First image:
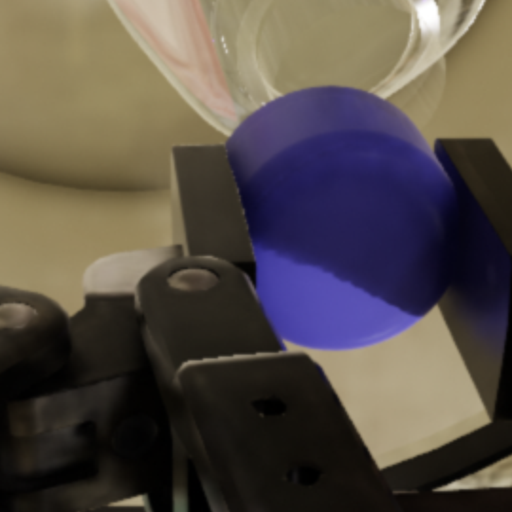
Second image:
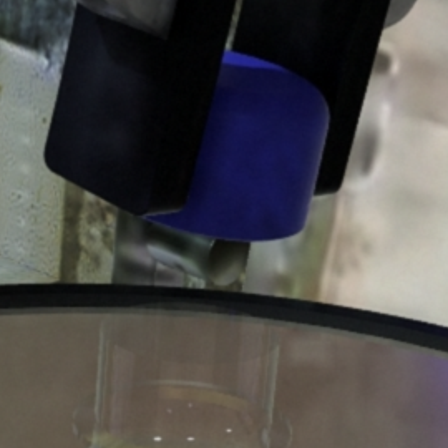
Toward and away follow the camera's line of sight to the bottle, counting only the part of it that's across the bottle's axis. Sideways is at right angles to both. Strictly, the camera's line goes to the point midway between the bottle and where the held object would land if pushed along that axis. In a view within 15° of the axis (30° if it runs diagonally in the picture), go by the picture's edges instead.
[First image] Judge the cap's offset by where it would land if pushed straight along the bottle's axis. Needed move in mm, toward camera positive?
3.2 mm
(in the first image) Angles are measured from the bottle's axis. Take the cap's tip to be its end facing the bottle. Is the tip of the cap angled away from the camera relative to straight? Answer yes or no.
yes
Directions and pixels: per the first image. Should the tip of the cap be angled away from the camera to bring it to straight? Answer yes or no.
no
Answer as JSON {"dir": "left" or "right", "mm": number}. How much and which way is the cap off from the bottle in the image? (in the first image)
{"dir": "left", "mm": 11.1}
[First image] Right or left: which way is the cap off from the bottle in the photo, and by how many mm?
Left, 11.1 mm
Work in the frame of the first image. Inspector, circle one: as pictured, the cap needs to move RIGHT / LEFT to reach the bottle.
Right
